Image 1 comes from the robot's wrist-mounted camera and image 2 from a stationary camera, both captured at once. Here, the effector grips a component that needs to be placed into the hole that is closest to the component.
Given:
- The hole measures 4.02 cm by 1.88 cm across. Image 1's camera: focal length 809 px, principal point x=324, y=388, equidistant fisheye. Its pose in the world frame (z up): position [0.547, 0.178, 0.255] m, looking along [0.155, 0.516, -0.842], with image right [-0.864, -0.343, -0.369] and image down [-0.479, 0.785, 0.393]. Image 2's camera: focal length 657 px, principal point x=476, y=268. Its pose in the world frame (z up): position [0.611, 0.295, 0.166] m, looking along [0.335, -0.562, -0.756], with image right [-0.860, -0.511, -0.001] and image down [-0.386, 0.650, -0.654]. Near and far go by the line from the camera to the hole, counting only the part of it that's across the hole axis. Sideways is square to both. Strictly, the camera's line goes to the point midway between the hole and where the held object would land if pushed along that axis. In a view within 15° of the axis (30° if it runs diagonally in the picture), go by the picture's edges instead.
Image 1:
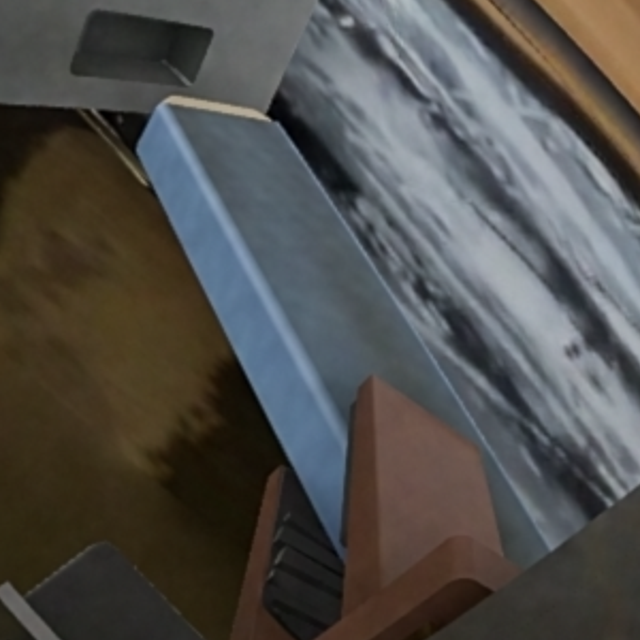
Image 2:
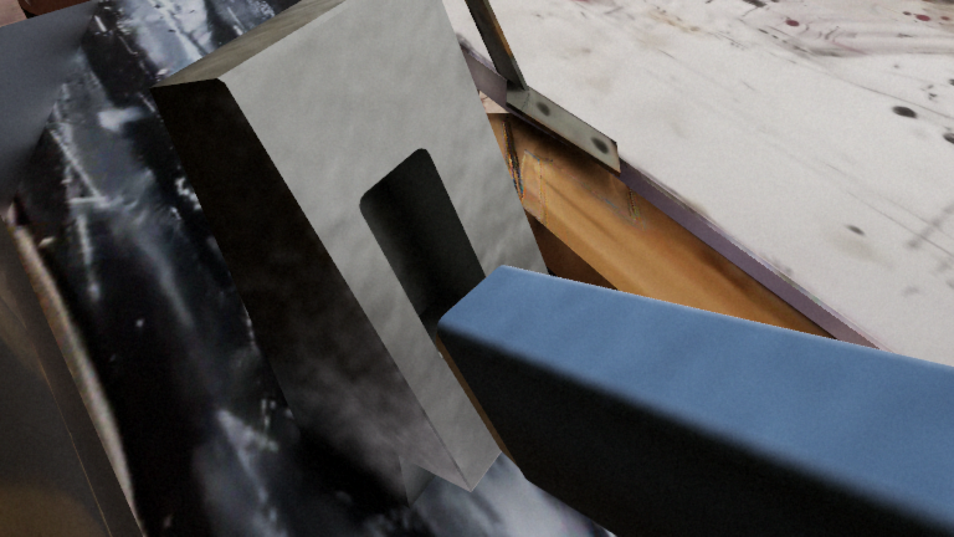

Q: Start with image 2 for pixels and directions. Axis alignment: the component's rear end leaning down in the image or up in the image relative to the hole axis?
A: down
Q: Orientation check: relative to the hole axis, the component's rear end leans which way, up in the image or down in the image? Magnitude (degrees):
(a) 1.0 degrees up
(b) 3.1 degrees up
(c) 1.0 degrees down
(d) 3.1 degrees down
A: d
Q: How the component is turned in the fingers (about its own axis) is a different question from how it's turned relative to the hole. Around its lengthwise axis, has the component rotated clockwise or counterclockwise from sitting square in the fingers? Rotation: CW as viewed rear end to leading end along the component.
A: counterclockwise
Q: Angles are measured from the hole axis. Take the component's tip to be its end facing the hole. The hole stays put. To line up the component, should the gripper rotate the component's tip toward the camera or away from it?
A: Rotate the tip 10.4° toward the camera.
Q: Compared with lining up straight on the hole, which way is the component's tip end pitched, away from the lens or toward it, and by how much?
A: Away from the lens, 10.4°
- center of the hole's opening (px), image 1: x=144, y=50
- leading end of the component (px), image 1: x=203, y=126
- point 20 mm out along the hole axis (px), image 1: x=179, y=82
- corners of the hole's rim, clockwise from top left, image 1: x=89, y=8, x=216, y=29, x=192, y=88, x=67, y=75
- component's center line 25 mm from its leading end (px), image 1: x=238, y=186
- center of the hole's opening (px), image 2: x=435, y=259
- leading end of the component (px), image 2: x=501, y=370
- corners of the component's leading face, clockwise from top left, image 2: x=427, y=331, x=493, y=272, x=562, y=403, x=507, y=461
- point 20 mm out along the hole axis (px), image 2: x=514, y=273
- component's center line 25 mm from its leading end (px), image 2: x=607, y=417
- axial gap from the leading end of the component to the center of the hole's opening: 20 mm
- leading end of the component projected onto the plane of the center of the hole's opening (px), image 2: x=423, y=346
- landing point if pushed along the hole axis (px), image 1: x=167, y=92
